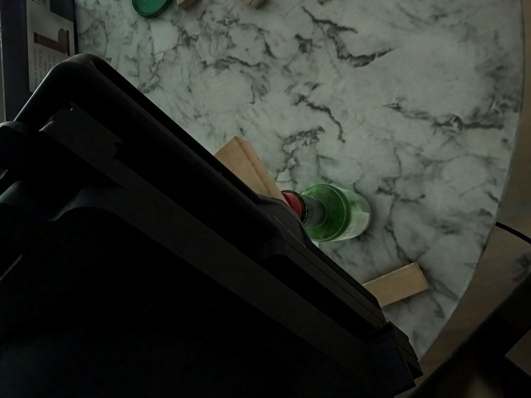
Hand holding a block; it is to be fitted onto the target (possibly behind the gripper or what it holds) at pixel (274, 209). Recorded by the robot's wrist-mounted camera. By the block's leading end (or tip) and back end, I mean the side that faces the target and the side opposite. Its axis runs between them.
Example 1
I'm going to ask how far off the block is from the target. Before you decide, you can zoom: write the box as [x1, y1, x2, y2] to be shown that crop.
[140, 90, 380, 330]
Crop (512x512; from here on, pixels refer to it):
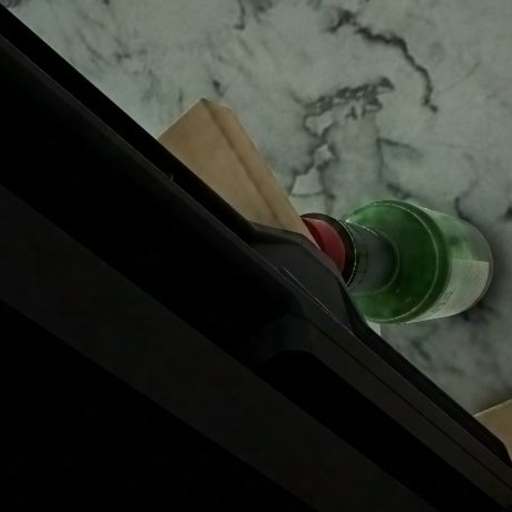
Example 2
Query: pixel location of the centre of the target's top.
(287,255)
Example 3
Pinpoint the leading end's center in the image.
(269,256)
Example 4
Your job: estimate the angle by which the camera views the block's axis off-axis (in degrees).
27
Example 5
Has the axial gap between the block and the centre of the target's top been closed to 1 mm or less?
No
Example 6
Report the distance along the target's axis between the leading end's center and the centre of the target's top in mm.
26.0 mm
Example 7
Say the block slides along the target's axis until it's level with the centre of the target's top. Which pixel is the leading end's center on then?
(312,259)
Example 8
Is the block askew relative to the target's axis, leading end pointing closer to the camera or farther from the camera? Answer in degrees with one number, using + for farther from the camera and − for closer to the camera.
+1
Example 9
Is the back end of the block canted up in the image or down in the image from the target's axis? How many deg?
0°
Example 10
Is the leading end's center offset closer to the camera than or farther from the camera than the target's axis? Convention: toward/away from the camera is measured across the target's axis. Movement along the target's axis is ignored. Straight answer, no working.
Closer
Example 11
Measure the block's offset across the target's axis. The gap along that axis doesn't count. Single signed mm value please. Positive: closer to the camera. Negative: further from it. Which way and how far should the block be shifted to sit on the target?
-7.8
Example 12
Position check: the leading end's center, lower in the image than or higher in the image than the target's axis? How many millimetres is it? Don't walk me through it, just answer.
0.7 mm lower
